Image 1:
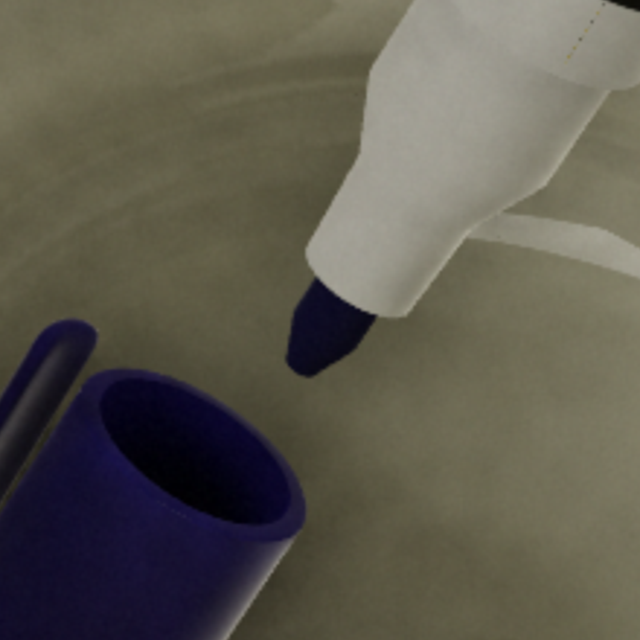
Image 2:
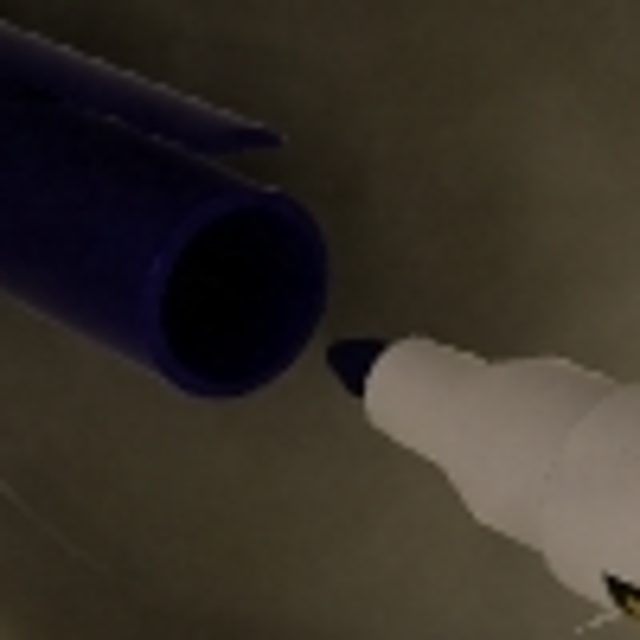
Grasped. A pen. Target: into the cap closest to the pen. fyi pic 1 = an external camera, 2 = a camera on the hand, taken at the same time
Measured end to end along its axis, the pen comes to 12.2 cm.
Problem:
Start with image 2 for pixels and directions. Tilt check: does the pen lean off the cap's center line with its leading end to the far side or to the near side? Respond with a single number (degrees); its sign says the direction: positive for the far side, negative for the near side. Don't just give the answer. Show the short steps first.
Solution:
If it were straight, the pen would be seen about 45° from end-on
It's seen about 45° from end-on
Its tail end leans 45 - 45 = 0°
Final answer: 0
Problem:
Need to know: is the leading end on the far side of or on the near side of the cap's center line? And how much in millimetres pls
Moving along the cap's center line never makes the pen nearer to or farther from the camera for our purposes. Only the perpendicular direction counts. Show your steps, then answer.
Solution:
Image 2: leading end at (333, 351), cap at (241, 295)
Image 1: leading end at (296, 373), cap at (195, 451)
Let g be the gap along the axis, d the offset away from image 2's camera, and s the offset downward in image 2
s ≈ 0.7 mm
In image 2 it looks 7.0 mm out along the axis: 0.68 g + 0.73 d = 7.0
In image 1 it looks 2.4 mm across the axis (right is positive): 0.76 d + 0.65 s = 2.4
Solving: g = 7.5 mm, d = 2.6 mm
Final answer: far side, 2.6 mm
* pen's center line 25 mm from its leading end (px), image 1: (506, 53)
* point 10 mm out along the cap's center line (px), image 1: (277, 327)
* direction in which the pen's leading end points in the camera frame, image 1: [-0.48, 0.74, 0.47]
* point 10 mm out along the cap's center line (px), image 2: (336, 341)
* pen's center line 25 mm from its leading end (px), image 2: (586, 470)
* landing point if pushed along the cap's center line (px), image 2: (262, 317)
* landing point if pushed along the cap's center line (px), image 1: (233, 467)
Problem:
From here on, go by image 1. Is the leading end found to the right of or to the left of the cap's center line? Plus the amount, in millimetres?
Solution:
right, 2.4 mm
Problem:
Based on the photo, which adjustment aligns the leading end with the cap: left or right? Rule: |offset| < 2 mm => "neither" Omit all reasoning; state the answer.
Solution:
left
